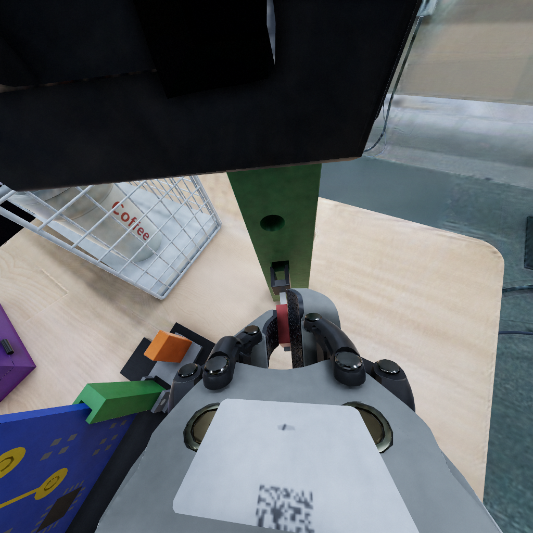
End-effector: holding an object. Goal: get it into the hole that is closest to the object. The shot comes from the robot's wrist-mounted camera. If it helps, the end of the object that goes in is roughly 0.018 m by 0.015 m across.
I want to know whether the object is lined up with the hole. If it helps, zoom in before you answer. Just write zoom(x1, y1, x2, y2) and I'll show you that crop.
zoom(210, 240, 350, 380)
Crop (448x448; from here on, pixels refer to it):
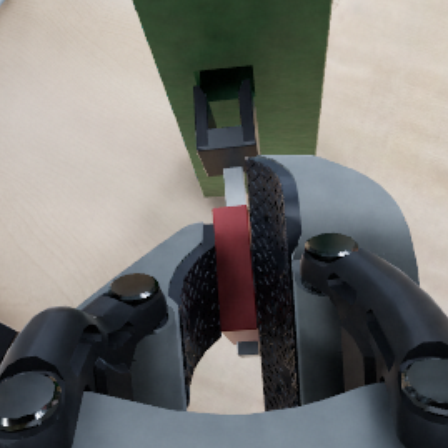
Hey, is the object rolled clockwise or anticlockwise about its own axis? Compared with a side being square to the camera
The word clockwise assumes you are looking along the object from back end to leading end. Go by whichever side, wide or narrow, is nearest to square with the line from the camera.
anticlockwise
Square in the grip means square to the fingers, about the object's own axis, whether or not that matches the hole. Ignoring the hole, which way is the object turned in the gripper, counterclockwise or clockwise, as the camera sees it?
It's turned counterclockwise in the gripper.
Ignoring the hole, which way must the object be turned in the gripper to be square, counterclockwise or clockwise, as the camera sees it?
It must be turned clockwise in the gripper.
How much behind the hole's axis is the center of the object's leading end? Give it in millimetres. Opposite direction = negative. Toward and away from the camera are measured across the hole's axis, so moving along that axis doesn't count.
-3.6
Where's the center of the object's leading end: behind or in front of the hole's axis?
in front
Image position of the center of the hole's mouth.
(225, 84)
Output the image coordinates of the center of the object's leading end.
(225, 97)
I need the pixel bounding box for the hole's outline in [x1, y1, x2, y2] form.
[193, 65, 255, 102]
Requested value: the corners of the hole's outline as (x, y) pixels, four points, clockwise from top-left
(193, 71), (252, 65), (255, 97), (201, 102)
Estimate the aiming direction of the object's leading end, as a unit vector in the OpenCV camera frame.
[-0.04, -0.87, 0.49]
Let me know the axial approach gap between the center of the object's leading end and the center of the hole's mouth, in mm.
5.9
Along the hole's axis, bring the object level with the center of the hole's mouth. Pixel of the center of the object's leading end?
(224, 78)
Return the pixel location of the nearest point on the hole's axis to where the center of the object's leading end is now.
(227, 103)
